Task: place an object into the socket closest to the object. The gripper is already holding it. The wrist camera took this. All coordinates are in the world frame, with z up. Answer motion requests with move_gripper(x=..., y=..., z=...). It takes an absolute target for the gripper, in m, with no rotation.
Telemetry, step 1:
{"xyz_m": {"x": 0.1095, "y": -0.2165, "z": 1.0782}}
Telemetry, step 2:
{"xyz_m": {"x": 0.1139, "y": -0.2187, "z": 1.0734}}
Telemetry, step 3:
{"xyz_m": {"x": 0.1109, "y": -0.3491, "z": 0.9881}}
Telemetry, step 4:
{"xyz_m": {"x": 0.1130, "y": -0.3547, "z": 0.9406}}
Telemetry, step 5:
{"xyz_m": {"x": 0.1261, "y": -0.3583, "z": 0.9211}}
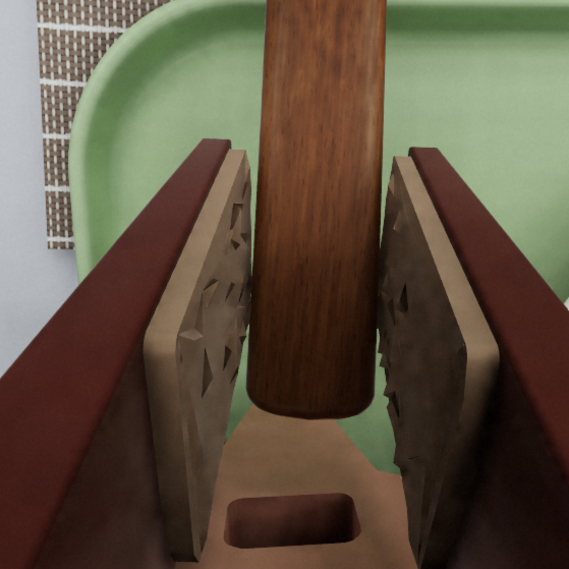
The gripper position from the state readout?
{"x": 0.1261, "y": -0.3583, "z": 0.9211}
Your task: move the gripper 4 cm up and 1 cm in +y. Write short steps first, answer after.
Now at {"x": 0.1261, "y": -0.3583, "z": 0.9211}
Move by {"x": 0.0000, "y": 0.0100, "z": 0.0400}
x: 0.1261 + 0.0000 = 0.1261
y: -0.3583 + 0.0100 = -0.3483
z: 0.9211 + 0.0400 = 0.9611
So: move_gripper(x=0.1261, y=-0.3483, z=0.9611)
